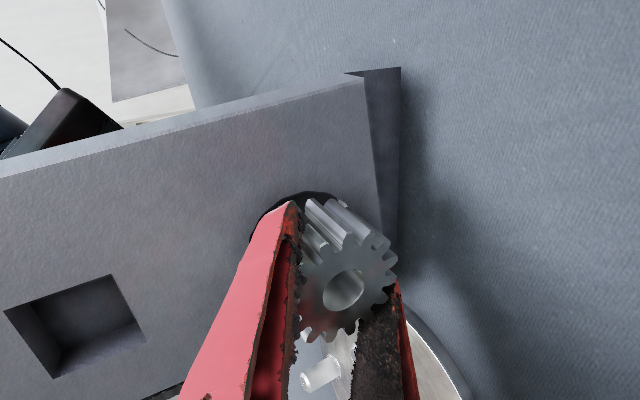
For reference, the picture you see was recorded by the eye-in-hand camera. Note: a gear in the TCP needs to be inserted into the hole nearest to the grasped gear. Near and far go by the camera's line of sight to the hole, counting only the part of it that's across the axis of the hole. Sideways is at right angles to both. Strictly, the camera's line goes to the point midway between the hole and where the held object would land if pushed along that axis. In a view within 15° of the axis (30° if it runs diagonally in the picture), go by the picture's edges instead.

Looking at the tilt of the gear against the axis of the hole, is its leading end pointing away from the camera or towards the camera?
Towards

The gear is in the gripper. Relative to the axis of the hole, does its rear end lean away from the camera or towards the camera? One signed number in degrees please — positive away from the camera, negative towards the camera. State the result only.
6

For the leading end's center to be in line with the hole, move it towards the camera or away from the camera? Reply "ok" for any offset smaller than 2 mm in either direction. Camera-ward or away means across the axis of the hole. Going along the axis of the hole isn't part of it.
ok

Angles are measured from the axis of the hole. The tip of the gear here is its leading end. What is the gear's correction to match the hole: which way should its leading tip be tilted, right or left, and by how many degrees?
Right, 4 degrees

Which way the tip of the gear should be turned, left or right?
It should be turned to the right.

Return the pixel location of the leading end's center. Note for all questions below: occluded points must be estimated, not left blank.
(309, 249)

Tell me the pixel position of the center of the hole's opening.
(305, 244)

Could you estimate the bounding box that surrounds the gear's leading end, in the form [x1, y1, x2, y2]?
[253, 197, 357, 298]

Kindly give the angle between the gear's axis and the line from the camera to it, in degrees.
42°

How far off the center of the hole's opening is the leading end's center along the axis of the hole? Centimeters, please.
0.40 cm

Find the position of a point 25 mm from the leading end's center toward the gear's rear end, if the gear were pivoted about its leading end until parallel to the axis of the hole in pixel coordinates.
(336, 288)

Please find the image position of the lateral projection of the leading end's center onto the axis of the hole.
(308, 249)

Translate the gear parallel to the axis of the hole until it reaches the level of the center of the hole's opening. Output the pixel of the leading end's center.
(305, 244)
